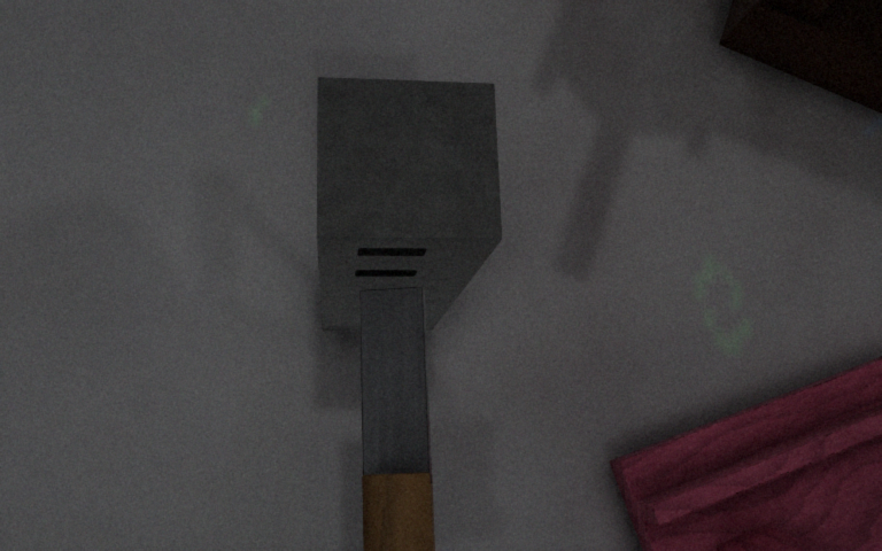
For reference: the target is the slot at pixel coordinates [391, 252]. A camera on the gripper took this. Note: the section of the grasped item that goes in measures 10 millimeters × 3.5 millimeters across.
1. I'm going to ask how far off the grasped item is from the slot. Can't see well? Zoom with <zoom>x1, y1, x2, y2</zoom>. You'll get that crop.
<zoom>150, 181, 520, 551</zoom>
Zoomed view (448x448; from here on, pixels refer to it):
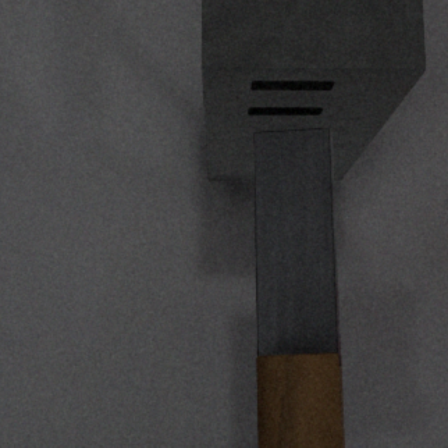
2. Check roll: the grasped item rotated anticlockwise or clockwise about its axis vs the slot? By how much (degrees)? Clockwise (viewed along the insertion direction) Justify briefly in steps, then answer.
Across its leading end, its midline runs from [254, 134] to [331, 129]
Matched to the slot, that would run from [254, 132] to [330, 131]
So it's rolled about 12° anticlockwise
So: 12 deg anticlockwise
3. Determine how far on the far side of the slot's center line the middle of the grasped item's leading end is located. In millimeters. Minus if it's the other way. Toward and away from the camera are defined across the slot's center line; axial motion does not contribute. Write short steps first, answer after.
Leading end at [292, 131], slot at [292, 85]
Gap along the axis ≈ 7.9 mm
Pushed straight in, it lands at [291, 73]
Its miss has a component of 12.0 px nearer to the camera
Scale that way ≈ 1.96 px/mm
Offset = 12.0 / 1.96 = 6.1 mm
So: -6.1
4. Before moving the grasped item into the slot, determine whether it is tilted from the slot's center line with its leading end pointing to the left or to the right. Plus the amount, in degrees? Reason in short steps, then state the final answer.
Leading end at [292, 131]
30 mm back along its center line: [299, 370]
If it were straight, that would be at [296, 370]
The difference has a component of 2.9 px to the right
At about 8.16 px/mm, that's 2.9 / 8.16 = 0.4 mm
Its back end leans asin(0.4 / 30) = 1° that way, so its leading end points to the left
So: 1 deg left
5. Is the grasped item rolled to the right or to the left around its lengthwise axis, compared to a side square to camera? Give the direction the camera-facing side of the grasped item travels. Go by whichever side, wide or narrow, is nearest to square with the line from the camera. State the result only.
left
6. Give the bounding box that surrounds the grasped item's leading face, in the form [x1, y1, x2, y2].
[252, 126, 332, 137]
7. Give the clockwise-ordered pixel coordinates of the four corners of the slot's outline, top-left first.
[251, 80], [335, 81], [331, 90], [250, 90]
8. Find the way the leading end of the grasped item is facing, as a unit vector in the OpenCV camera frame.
[-0.04, -0.97, 0.23]
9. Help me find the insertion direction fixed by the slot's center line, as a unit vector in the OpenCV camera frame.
[-0.03, -0.97, 0.23]
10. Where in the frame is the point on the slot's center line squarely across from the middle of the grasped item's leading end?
[293, 141]
